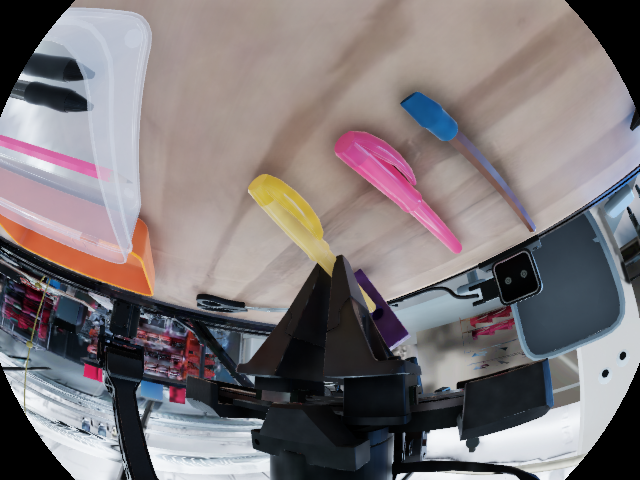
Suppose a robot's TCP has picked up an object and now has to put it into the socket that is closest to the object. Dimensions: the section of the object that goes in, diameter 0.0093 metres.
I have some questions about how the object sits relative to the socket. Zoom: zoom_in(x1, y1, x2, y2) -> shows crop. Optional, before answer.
zoom_in(330, 270, 430, 370)
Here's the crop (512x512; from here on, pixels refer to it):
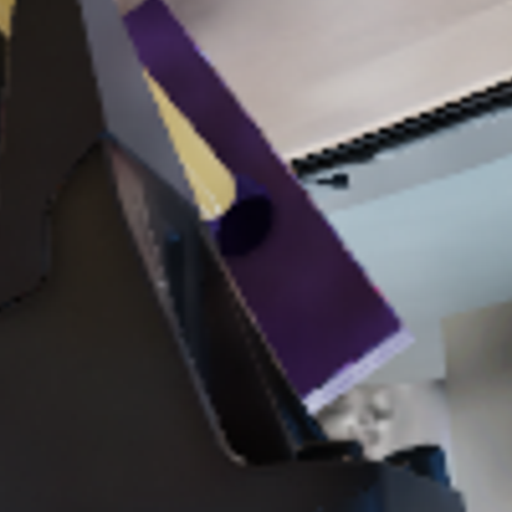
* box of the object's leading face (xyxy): [183, 169, 237, 222]
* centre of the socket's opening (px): (231, 215)
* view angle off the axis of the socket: 17 deg
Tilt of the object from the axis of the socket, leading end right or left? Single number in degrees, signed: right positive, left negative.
+5
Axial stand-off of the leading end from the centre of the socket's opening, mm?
Hard to tell from this far: about 2 to 22 mm. A closer look would help.
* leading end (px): (210, 195)
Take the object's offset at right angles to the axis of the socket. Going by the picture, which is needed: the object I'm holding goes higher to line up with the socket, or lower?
lower
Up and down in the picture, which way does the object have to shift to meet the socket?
Down
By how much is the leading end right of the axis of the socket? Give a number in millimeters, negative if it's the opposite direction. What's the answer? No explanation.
-1.8
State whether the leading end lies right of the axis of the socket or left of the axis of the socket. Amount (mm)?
1.8 mm left
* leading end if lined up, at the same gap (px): (222, 208)
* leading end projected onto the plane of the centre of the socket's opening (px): (219, 203)
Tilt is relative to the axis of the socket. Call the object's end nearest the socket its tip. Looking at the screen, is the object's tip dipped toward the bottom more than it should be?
Yes
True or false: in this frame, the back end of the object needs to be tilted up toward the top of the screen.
False
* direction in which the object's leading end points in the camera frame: [0.50, 0.58, 0.64]
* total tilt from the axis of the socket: 11 deg
